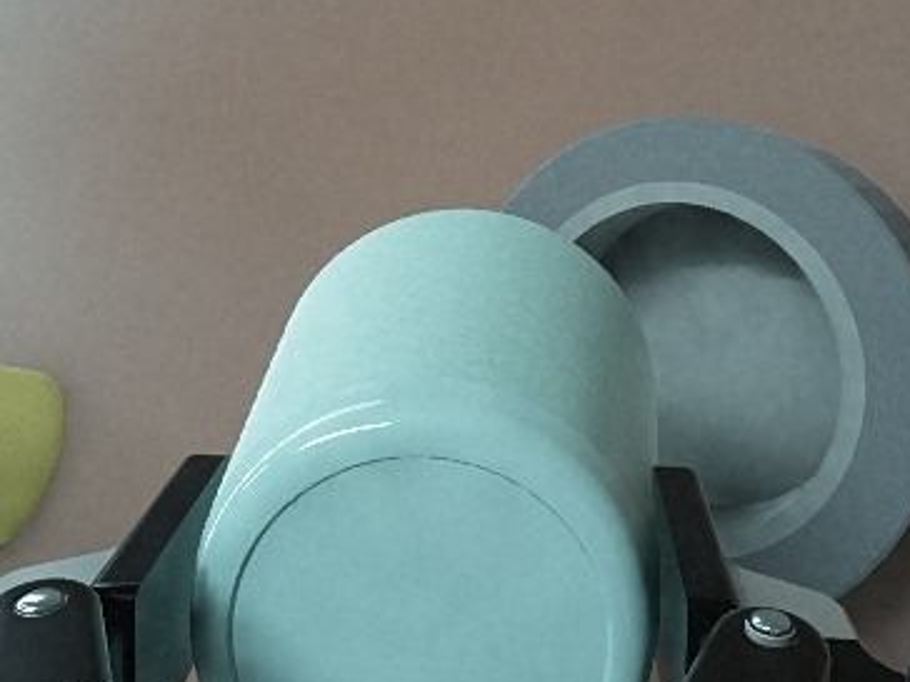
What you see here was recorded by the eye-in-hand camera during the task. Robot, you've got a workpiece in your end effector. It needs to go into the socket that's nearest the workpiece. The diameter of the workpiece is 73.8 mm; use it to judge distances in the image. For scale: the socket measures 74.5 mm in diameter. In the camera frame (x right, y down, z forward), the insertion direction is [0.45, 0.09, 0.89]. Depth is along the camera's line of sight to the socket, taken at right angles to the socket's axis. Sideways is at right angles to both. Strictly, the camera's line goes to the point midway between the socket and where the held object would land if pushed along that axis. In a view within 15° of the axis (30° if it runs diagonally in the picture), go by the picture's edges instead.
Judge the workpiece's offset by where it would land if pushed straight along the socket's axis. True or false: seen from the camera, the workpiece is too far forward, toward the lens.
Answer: False

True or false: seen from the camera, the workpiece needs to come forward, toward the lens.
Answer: True

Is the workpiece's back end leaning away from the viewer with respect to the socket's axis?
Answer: No

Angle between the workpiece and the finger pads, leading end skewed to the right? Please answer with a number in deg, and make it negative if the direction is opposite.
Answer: 0

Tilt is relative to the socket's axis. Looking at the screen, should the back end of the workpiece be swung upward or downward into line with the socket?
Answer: upward

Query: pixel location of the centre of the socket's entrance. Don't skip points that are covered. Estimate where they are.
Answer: [673, 366]

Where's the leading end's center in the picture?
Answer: [464, 396]

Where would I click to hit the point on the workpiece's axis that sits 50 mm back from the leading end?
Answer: [441, 519]

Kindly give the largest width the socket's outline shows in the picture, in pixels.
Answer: 342 px

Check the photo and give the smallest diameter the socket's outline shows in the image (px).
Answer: 308 px

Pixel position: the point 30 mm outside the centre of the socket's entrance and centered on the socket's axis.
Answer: [625, 386]

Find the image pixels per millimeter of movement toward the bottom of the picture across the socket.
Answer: 4.6

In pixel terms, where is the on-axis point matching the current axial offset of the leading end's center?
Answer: [581, 405]

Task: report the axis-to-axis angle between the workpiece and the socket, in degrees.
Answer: 28°
